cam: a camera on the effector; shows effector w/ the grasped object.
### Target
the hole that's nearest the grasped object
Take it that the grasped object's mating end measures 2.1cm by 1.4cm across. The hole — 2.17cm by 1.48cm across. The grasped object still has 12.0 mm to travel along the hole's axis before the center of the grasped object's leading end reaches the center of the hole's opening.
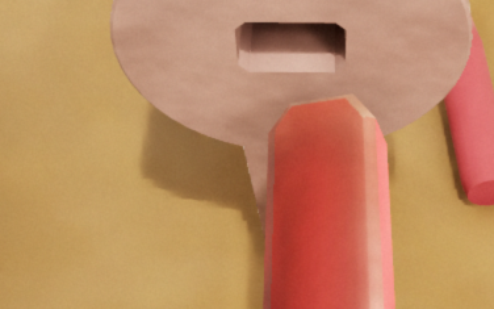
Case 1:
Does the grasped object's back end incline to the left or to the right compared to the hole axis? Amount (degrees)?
0 degrees
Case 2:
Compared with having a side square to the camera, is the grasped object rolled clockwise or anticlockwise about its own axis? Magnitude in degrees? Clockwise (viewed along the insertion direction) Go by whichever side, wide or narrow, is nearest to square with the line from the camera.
anticlockwise, 15 degrees
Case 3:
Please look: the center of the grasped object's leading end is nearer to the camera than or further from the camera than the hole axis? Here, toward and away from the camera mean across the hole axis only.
further
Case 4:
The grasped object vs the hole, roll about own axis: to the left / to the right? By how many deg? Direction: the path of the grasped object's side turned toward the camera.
left, 15 degrees
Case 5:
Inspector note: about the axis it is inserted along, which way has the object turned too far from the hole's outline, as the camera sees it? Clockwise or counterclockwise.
counterclockwise
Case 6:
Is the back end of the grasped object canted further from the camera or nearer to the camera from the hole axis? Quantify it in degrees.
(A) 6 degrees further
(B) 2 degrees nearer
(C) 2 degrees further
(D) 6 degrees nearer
A
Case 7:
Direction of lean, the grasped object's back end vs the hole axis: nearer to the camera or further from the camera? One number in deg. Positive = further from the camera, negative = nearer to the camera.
6
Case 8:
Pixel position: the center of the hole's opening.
(291, 48)
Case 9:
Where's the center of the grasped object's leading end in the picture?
(328, 111)
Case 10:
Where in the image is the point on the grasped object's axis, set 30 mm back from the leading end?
(328, 256)
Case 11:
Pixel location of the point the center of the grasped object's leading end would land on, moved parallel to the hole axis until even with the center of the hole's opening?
(328, 65)
